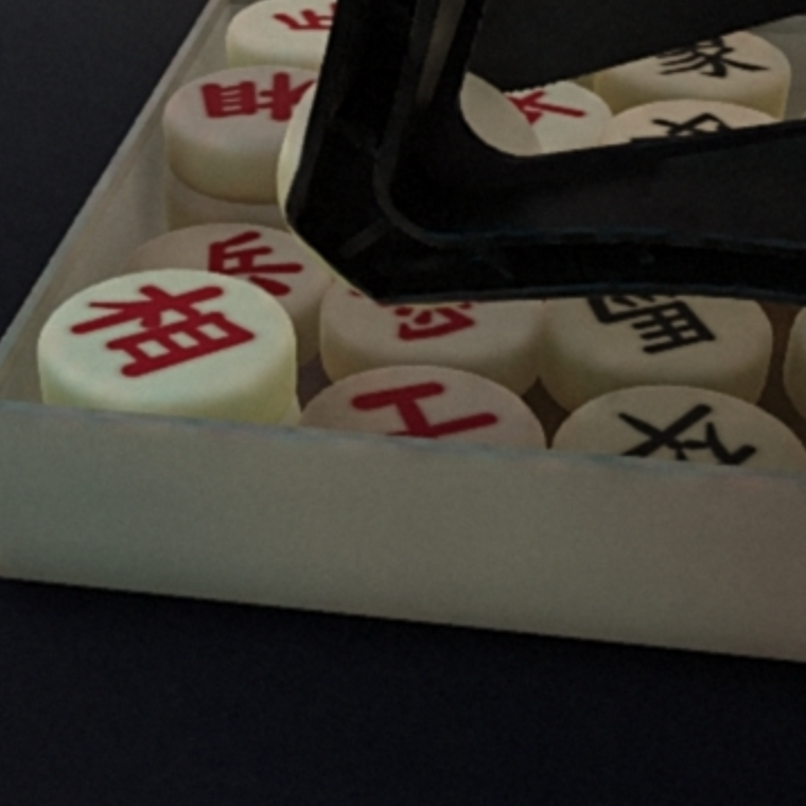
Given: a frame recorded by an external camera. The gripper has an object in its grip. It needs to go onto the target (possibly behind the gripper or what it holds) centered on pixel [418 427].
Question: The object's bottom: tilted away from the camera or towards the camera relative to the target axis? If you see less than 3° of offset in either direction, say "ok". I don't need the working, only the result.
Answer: Away

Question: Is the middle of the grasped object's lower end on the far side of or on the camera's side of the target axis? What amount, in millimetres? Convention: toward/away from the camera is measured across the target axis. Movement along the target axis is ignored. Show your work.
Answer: Bottom at x=401, y=208, target at x=418, y=427
Gap along the axis ≈ 19.4 mm
Pushed straight on, it lands at x=397, y=369
Its miss has a component of 57.1 px away from the camera
Scale that way ≈ 5.28 px/mm
Offset = 57.1 / 5.28 = 10.8 mm
=> 10.8 mm to the far side

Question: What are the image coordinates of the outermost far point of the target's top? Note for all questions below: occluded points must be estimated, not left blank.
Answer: x=420, y=358

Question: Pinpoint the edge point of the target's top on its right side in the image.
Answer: x=545, y=430

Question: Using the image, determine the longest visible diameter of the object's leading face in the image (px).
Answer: 258

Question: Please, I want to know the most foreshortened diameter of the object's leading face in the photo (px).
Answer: 196

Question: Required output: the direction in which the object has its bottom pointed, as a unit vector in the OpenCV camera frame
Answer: [-0.22, 0.46, 0.86]

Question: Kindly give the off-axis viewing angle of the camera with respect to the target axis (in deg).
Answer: 55

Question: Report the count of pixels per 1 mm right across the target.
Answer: 9.7
